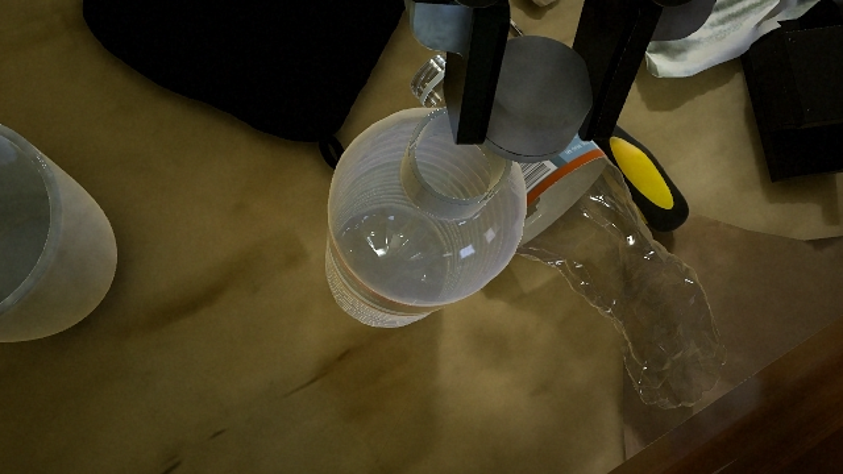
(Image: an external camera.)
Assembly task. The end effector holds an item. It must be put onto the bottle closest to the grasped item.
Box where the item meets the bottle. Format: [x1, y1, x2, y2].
[310, 0, 700, 390]
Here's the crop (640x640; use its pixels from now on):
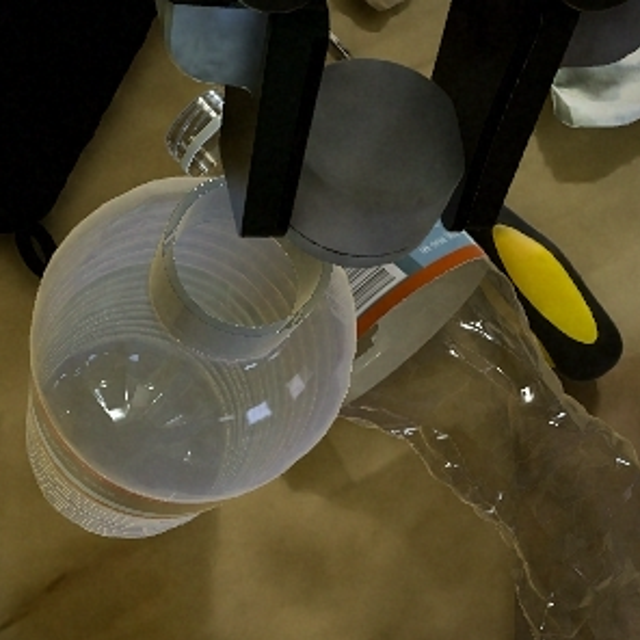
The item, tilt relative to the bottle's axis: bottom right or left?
Right
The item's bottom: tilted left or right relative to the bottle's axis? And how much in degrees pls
3° right
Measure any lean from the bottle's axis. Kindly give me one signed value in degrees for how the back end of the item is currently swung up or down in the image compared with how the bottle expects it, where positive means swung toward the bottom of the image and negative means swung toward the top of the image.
-11°
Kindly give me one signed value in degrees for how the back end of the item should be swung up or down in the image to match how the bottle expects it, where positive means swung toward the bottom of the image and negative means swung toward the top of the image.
+11°
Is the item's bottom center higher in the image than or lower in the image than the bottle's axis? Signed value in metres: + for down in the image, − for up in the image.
-0.0090
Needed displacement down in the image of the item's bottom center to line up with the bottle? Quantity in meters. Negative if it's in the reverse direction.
0.0090
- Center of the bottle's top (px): [249, 252]
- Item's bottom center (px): [350, 192]
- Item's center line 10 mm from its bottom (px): [367, 153]
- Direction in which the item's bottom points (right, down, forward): [-0.10, 0.38, 0.92]
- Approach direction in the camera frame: [-0.15, 0.19, 0.97]
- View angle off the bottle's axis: 22°
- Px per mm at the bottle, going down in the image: 6.4
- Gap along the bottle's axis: 0.0035 m
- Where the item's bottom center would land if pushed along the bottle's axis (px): [343, 200]
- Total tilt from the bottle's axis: 11°
